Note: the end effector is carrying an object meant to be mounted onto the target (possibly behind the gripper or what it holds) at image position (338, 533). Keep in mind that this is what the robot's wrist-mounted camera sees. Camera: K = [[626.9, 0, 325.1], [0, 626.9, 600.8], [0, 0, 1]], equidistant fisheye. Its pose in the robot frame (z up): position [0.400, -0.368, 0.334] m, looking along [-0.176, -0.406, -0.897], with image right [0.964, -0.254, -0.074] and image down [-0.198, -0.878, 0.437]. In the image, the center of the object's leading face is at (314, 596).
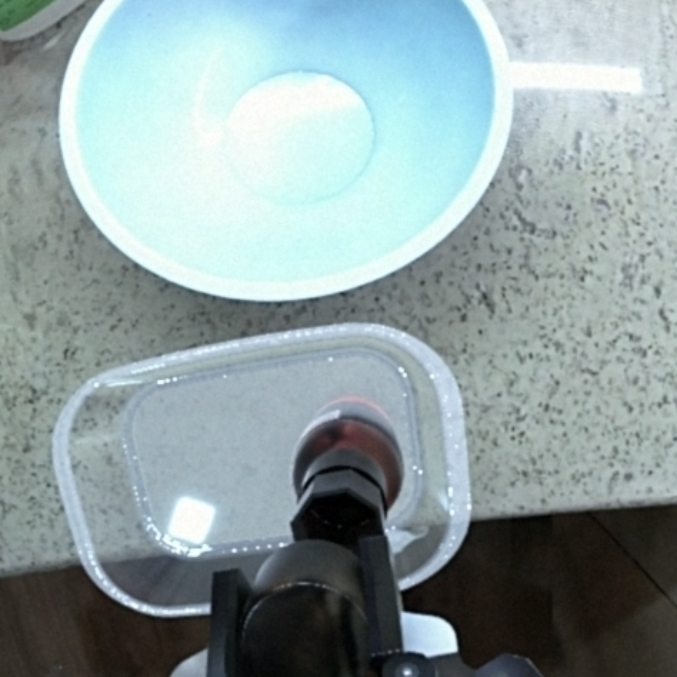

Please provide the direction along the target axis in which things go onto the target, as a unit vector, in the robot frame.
[0.00, 0.00, -1.00]
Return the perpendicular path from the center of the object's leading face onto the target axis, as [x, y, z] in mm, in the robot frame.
[8.1, 10.0, 0.0]
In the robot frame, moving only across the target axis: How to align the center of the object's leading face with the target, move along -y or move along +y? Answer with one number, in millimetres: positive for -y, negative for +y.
-10.0
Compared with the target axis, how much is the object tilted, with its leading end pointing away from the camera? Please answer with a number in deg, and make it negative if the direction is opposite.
-1
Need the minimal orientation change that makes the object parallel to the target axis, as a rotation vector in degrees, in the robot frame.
[-2, 0, 0]
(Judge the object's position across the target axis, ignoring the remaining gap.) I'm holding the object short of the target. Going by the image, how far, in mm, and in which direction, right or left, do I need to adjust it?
3.2 mm, right
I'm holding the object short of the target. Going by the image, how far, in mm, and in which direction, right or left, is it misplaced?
3.2 mm, left
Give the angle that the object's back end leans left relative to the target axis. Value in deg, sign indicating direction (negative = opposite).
-1
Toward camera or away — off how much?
12.5 mm away from the camera.
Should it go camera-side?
Yes.
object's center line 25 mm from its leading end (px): (307, 644)
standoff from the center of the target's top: 19.2 mm
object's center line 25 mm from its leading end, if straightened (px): (305, 641)
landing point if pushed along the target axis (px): (320, 569)
